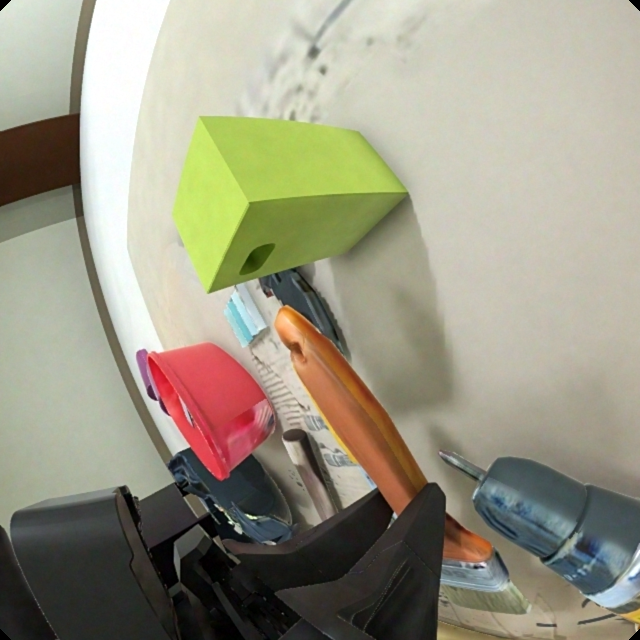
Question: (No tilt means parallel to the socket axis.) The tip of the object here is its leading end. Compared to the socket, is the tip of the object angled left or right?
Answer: Left.

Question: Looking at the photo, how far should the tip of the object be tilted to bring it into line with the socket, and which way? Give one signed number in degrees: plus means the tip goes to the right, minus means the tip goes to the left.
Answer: 4°

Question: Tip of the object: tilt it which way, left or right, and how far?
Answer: 4° to the right

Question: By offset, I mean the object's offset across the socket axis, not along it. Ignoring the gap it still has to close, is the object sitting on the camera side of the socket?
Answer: Yes

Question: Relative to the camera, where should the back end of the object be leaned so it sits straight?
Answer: Toward the camera

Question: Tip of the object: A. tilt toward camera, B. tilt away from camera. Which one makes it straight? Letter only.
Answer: B

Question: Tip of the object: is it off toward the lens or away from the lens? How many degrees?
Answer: Toward the lens, 3°

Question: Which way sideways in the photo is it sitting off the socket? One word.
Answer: left

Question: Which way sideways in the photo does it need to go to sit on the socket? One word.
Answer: right
